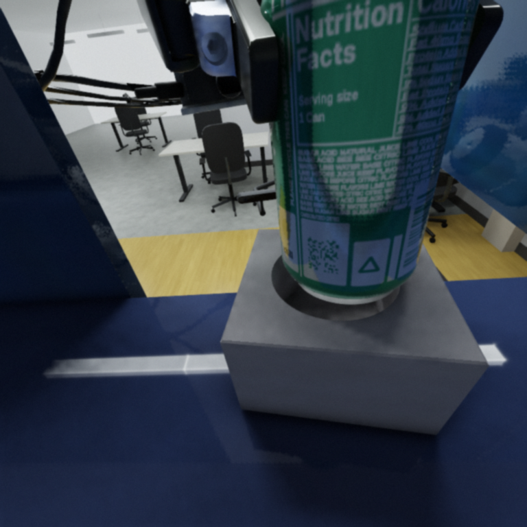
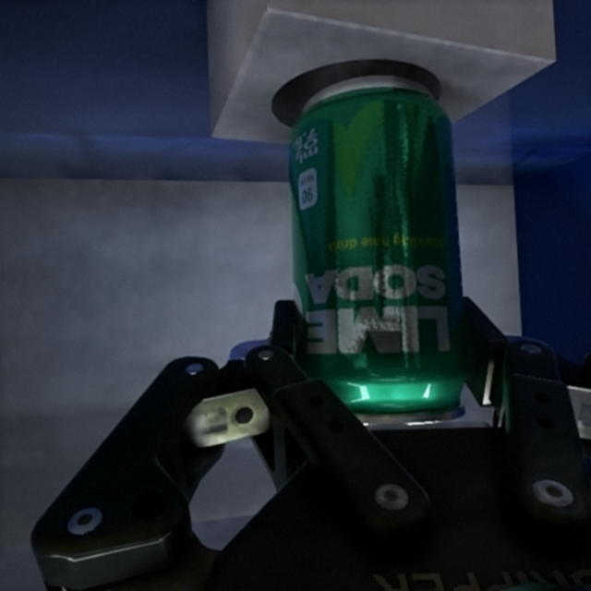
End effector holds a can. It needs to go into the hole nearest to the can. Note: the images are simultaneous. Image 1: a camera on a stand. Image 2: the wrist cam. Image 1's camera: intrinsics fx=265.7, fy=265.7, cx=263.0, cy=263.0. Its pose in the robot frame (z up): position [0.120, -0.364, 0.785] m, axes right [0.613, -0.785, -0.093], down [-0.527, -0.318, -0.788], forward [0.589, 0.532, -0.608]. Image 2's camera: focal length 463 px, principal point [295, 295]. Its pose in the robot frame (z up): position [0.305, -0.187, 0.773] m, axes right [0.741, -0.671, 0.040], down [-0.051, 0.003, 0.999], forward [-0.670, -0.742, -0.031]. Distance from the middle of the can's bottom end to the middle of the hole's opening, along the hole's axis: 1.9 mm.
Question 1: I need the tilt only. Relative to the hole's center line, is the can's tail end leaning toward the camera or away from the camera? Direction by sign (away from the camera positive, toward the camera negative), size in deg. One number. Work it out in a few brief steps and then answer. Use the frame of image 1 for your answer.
Leading end at [344, 271]
50 mm back along its center line: [350, 161]
If it were straight, that would be at [357, 163]
The difference has a component of 2.9 px away from the camera
At about 0.89 px/mm, that's 2.9 / 0.89 = 3.3 mm
Its tail end leans asin(3.3 / 50) = 4° that way, so its leading end points toward the camera
Answer: 4

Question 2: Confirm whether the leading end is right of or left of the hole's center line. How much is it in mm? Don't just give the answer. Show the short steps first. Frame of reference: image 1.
Leading end at [344, 271], hole at [332, 272]
Gap along the axis ≈ 1.9 mm
Pushed straight in, it lands at [344, 274]
Its miss has a component of 11.6 px right
Scale that way ≈ 2.17 px/mm
Offset = 11.6 / 2.17 = 5.3 mm
Answer: 5.3 mm right

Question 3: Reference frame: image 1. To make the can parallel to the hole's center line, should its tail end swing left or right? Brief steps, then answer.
Leading end at [344, 271]
50 mm back along its center line: [350, 161]
If it were straight, that would be at [357, 163]
The difference has a component of 6.9 px left
At about 2.89 px/mm, that's 6.9 / 2.89 = 2.4 mm
Its tail end leans asin(2.4 / 50) = 3° that way, so its leading end points right
Answer: right
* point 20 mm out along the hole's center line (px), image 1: [335, 237]
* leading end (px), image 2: [366, 112]
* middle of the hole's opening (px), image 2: [354, 104]
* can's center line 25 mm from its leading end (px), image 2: [369, 179]
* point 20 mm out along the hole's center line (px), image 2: [356, 159]
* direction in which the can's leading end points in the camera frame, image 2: [-0.03, -0.99, 0.11]
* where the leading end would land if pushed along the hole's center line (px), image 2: [366, 107]

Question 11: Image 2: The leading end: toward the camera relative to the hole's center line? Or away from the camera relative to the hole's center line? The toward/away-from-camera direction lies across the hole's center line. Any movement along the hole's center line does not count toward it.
away

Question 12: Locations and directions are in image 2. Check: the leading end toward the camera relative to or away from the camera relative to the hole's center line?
away
